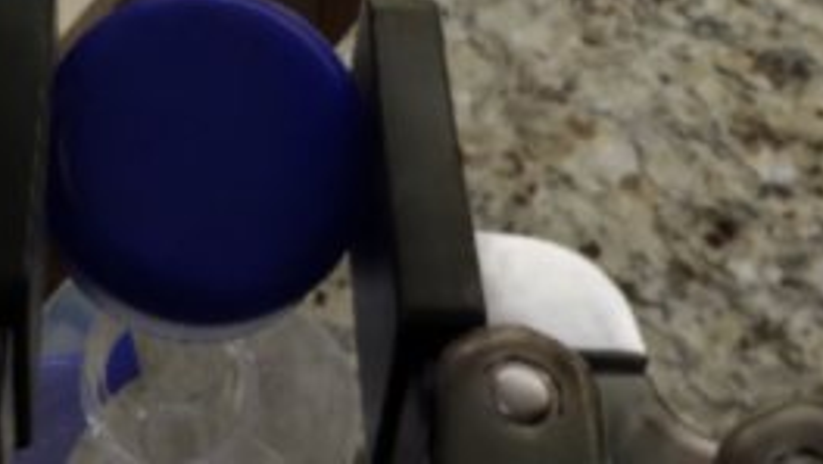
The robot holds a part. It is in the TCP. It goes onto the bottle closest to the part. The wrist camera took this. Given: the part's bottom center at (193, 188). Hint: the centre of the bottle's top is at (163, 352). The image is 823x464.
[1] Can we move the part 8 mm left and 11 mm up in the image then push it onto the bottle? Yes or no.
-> No. Swing the part's top 5° left and 9° up in the image, pivoting on its bottom. Then make that move, and guide it straight on.
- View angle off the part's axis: 11°
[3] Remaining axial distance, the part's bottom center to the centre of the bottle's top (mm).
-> Hard to tell when looking along the axis: roughly 86 to 113 mm. A side view would help.
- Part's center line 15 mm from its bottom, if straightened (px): (186, 131)
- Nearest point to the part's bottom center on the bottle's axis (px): (109, 86)
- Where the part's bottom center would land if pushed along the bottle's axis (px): (218, 424)
